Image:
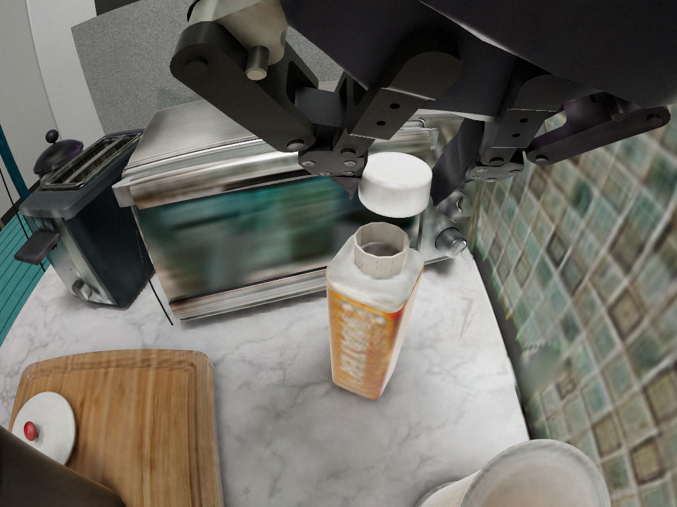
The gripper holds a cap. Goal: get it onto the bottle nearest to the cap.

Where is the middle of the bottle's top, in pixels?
[381, 239]

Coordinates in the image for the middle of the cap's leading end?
[393, 197]

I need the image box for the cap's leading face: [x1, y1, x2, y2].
[358, 179, 428, 218]

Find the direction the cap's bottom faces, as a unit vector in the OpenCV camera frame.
[0.00, 0.73, 0.69]

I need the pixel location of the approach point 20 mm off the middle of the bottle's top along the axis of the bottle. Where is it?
[384, 214]

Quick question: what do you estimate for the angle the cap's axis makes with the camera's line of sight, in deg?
57.0

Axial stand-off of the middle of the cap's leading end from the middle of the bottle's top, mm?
31.9 mm

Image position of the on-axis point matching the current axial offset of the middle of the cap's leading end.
[385, 198]

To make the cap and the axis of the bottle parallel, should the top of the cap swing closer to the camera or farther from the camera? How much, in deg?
0.5 deg farther

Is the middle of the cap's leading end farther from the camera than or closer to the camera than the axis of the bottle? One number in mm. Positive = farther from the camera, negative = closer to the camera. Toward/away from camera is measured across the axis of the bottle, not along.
1.7
